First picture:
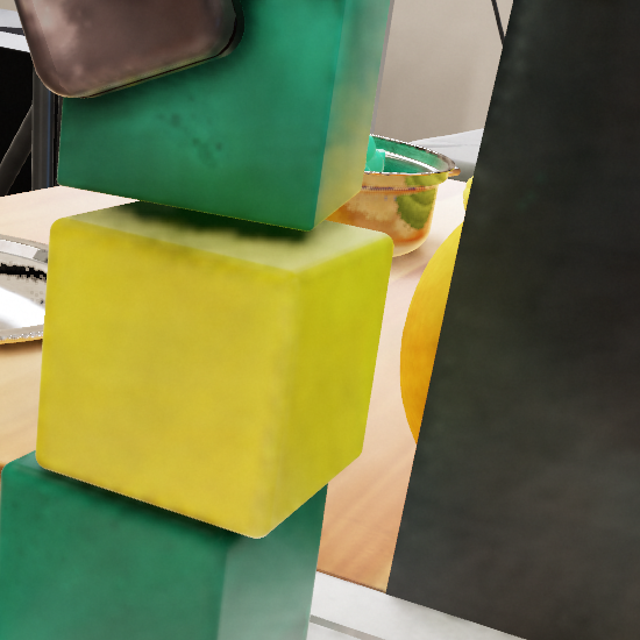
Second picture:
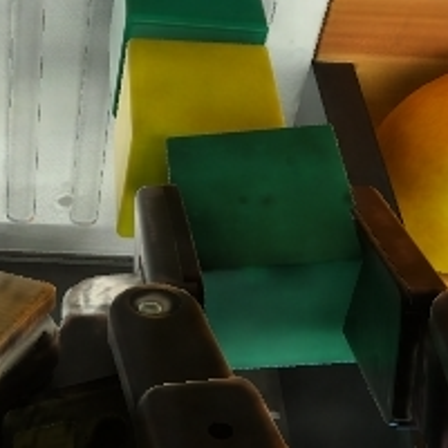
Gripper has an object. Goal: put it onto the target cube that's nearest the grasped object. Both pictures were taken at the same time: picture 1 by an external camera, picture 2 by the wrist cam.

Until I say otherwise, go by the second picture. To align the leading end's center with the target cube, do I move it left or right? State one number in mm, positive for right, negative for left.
-9
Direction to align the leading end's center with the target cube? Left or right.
Left
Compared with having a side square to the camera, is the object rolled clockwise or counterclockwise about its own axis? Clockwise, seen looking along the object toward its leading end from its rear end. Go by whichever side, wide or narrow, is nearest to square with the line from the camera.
Clockwise
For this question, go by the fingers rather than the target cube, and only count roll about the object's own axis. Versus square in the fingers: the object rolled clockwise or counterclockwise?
Counterclockwise
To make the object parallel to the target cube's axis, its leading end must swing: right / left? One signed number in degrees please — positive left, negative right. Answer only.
0.0
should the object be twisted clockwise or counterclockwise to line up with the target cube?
clockwise
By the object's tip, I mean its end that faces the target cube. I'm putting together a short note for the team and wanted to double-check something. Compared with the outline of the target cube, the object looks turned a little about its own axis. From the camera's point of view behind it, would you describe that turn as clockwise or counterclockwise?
Counterclockwise
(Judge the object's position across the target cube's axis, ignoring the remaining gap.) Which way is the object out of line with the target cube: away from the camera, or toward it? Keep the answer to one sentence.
It is out of line toward the camera.
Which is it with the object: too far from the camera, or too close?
Too close to the camera, 4 mm.
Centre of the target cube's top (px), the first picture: (233, 224)
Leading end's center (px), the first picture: (220, 189)
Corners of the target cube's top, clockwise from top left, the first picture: (46, 213), (184, 184), (400, 233), (298, 276)
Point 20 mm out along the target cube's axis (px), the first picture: (255, 41)
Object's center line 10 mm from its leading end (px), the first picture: (230, 105)
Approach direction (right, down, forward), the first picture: [-0.14, 0.94, 0.30]
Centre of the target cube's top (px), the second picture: (199, 196)
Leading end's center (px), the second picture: (248, 183)
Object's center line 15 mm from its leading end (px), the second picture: (260, 249)
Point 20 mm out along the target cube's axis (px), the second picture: (210, 284)
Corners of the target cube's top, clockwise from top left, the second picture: (132, 139), (291, 147), (259, 248), (116, 241)
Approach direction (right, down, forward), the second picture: [0.01, -0.65, 0.76]
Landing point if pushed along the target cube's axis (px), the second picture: (247, 176)
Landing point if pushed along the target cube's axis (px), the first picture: (218, 203)
